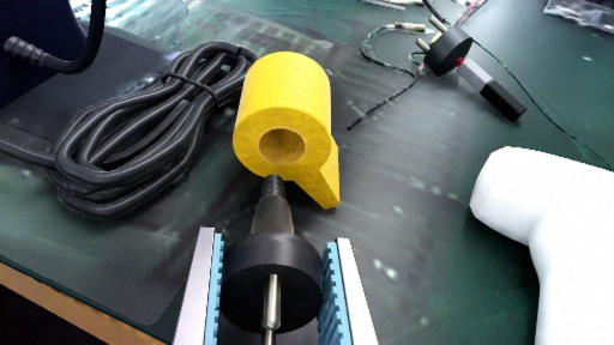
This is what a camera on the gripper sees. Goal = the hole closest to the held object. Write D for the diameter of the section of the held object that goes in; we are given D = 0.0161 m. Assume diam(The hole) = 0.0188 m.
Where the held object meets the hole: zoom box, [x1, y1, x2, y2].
[140, 70, 400, 330]
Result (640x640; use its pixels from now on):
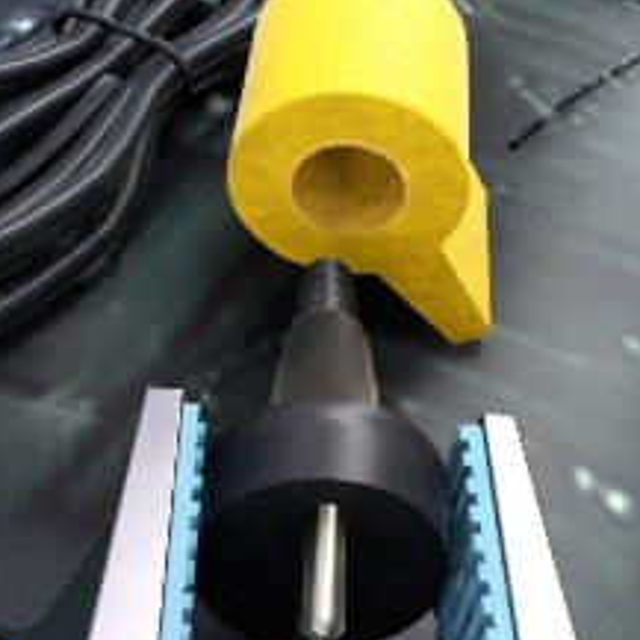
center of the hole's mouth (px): [348, 189]
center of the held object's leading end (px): [327, 268]
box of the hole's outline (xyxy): [291, 145, 404, 231]
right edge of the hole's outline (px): [404, 195]
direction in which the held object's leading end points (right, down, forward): [-0.04, -0.57, 0.82]
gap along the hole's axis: 6.9 mm
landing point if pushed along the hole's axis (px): [330, 239]

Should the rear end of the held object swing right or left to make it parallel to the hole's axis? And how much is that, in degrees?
left, 3°

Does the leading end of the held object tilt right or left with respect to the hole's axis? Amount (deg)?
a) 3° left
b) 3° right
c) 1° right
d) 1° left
a

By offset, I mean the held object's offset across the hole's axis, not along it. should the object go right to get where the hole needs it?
yes

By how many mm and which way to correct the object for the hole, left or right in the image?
2.1 mm right

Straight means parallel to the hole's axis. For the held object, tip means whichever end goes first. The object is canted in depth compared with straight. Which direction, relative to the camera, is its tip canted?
Away from the camera

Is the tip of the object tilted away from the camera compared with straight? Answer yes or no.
yes

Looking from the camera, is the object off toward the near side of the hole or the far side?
Far side
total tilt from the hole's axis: 10°
